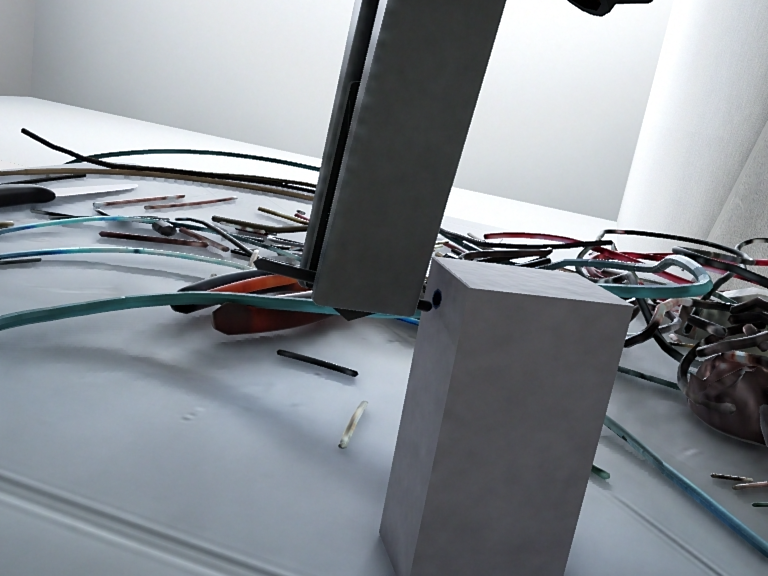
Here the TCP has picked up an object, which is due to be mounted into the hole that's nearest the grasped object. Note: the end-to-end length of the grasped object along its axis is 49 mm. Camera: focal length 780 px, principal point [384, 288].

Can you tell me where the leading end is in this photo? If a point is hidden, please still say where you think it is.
[432, 307]
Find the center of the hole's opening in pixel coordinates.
[436, 298]
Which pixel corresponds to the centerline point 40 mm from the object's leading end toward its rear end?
[287, 270]
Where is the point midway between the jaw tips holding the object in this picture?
[355, 297]
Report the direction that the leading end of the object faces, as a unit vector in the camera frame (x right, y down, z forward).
[0.88, 0.23, 0.42]
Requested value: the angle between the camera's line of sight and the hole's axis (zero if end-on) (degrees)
70 degrees
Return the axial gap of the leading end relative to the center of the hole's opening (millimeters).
1.3 mm
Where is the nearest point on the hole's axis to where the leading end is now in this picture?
[432, 298]
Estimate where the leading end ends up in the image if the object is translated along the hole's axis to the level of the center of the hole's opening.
[437, 308]
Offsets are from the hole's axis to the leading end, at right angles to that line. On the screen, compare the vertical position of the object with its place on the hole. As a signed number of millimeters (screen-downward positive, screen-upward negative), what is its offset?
+2.4 mm
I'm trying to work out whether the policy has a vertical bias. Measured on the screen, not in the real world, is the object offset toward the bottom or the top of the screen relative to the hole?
Bottom
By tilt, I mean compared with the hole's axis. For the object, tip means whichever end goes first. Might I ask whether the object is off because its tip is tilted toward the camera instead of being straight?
No
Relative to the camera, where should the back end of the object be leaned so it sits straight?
Away from the camera
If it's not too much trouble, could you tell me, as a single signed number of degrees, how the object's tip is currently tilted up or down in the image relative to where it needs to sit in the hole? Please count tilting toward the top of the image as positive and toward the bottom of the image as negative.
-8°
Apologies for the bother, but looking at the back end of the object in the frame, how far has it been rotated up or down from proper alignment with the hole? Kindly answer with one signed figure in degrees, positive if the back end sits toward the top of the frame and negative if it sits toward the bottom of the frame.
+8°
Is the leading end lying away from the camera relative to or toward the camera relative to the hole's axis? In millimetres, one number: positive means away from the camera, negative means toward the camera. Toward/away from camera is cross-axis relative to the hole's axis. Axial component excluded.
-1.0
